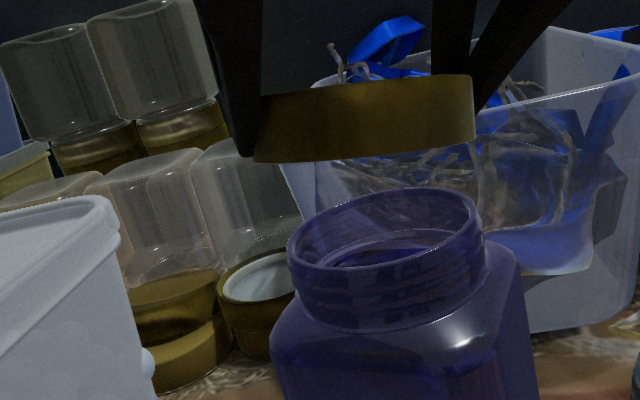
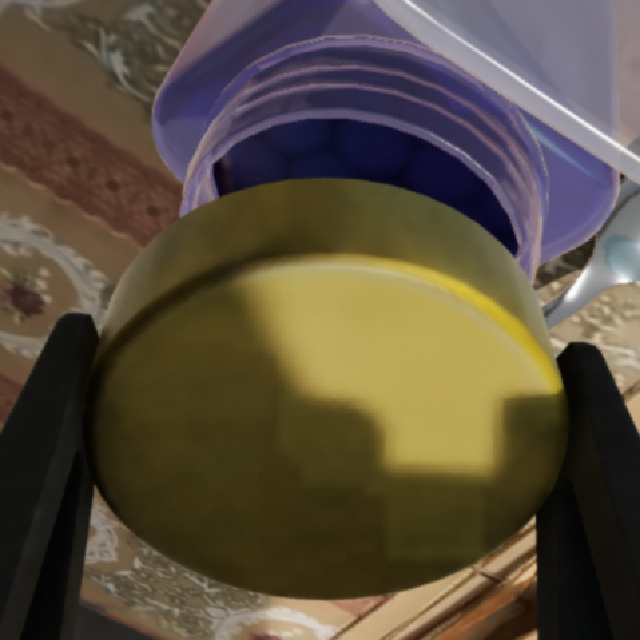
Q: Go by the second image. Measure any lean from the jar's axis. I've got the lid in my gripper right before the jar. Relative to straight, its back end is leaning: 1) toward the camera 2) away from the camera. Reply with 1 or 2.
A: 1
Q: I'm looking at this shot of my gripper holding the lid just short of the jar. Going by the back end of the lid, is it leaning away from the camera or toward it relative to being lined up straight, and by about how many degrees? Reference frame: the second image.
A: Toward the camera, 9°
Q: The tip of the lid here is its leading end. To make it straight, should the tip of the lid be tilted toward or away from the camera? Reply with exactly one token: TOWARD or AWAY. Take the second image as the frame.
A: TOWARD
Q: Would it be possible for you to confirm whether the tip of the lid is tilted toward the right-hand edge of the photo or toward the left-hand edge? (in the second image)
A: It is tilted toward the left-hand edge.
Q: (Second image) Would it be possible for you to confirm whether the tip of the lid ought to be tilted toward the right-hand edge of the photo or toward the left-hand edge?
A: It ought to be tilted toward the right-hand edge.
